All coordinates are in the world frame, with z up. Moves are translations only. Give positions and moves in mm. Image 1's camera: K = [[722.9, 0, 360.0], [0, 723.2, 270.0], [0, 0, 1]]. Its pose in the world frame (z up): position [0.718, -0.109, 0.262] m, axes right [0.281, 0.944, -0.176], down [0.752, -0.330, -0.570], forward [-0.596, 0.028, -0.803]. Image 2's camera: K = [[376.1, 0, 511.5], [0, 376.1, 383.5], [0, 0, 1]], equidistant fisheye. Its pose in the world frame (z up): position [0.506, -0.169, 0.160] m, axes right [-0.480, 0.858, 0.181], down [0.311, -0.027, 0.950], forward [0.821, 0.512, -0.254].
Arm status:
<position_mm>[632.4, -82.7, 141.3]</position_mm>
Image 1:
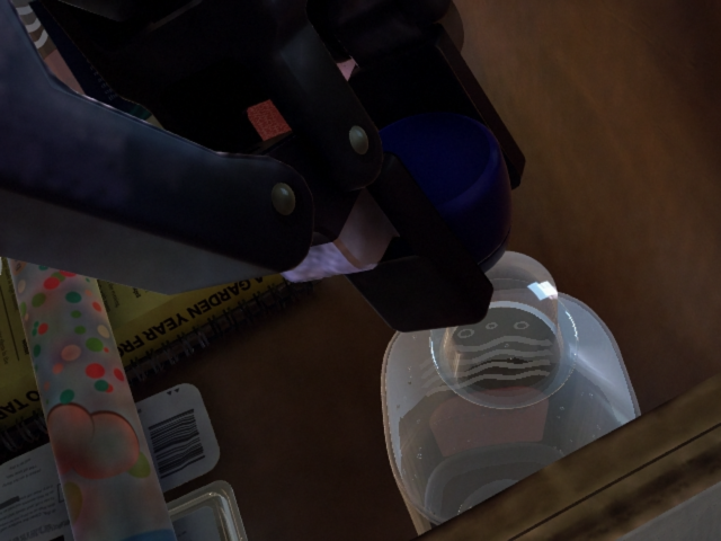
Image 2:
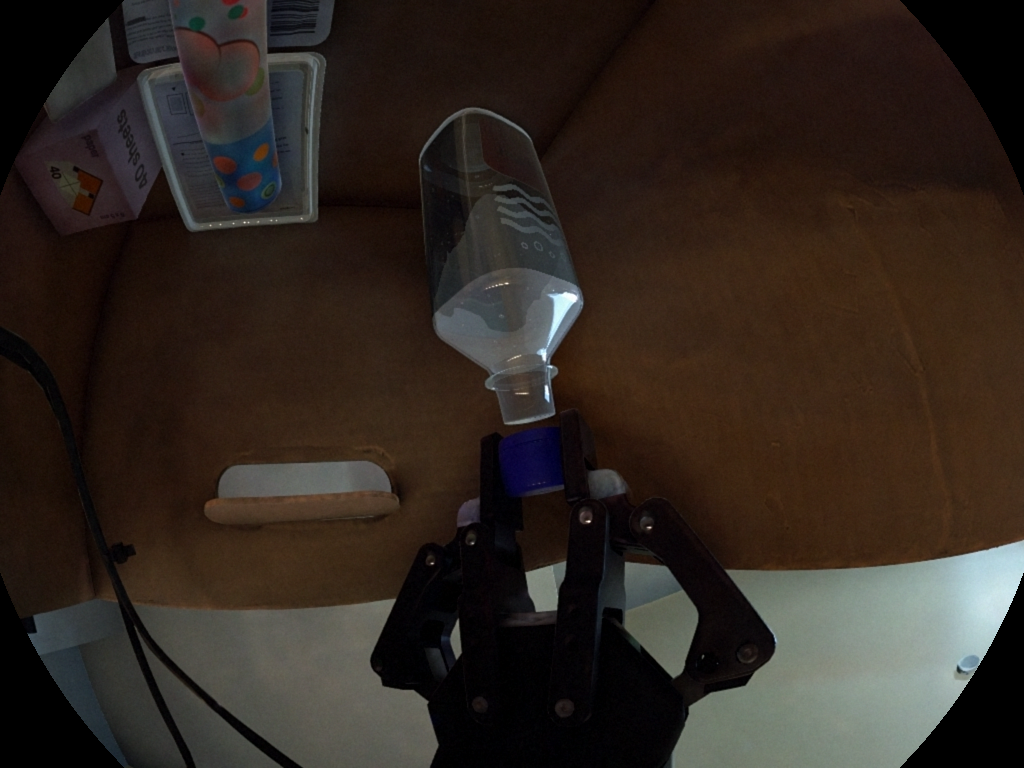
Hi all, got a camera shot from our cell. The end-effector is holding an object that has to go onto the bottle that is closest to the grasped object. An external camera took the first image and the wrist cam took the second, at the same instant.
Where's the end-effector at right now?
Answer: [632.4, -82.7, 141.3]
